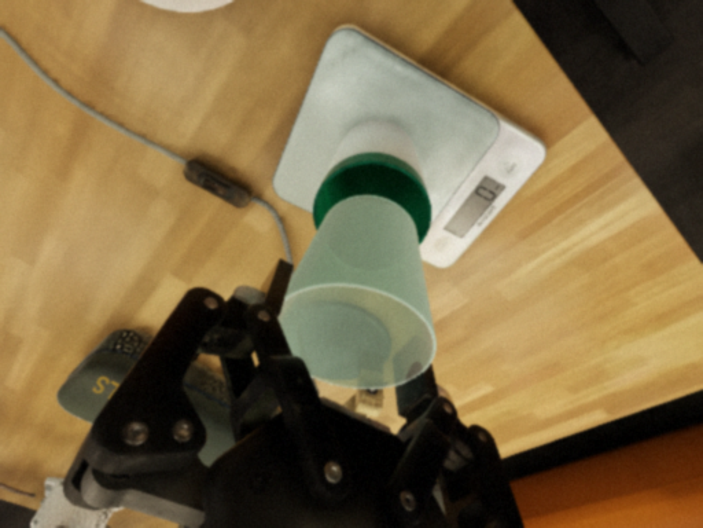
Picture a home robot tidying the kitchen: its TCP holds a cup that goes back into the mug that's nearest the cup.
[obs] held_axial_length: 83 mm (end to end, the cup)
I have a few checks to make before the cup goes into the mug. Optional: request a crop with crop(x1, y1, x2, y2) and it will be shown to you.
crop(240, 130, 530, 420)
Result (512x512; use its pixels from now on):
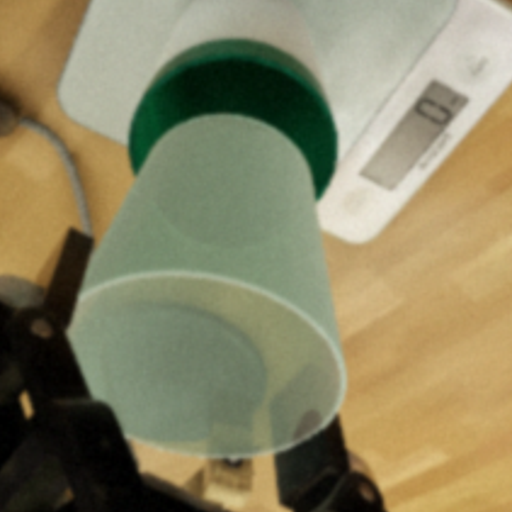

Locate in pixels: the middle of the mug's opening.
(231, 156)

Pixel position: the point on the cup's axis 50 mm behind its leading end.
(209, 288)

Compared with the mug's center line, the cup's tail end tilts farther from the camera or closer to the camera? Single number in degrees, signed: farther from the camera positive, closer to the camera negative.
4

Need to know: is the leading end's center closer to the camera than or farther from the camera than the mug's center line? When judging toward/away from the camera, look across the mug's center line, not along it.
Farther

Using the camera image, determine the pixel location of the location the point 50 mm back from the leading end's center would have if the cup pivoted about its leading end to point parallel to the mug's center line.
(218, 279)

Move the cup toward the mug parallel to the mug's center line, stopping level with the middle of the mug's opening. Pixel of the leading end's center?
(228, 171)

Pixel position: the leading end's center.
(227, 185)

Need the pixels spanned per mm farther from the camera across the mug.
2.5

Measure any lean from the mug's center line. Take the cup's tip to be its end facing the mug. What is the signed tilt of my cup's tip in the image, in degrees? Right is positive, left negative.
3°

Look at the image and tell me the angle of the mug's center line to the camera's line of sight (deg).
30 degrees
